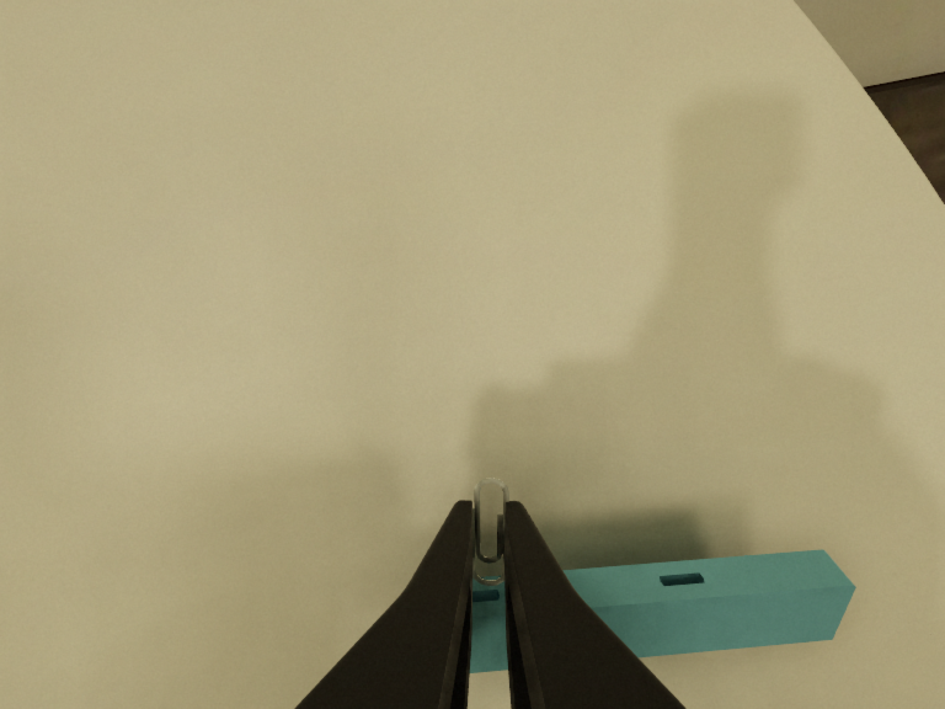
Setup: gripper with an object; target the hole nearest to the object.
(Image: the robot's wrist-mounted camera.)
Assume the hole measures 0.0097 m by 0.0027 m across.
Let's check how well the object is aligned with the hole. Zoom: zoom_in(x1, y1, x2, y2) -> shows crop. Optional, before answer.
zoom_in(400, 470, 590, 660)
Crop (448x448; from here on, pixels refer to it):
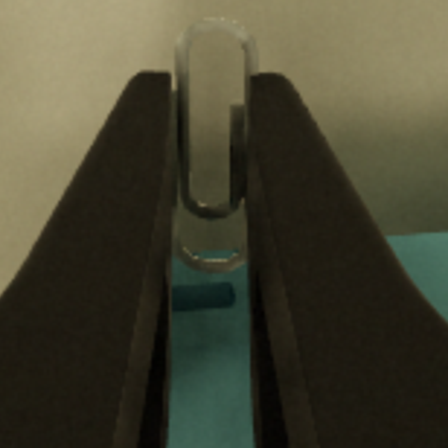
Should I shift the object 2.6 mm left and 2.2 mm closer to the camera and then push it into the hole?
Not yet. Roll the object 11° counterclockwise, as seen from its back end. Then make that move, and push it straight in.
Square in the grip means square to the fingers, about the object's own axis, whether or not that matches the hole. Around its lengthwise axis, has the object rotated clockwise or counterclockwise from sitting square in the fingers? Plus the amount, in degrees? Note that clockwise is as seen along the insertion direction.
clockwise, 5°
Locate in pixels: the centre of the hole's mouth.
(181, 298)
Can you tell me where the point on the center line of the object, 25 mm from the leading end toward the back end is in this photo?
(210, 58)
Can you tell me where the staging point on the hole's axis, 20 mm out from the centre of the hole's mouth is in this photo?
(179, 133)
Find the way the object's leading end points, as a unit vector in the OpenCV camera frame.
[0.01, 0.89, 0.45]
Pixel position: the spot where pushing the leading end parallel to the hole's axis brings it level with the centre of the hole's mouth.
(210, 278)
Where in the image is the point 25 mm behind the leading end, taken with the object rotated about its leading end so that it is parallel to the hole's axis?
(210, 61)
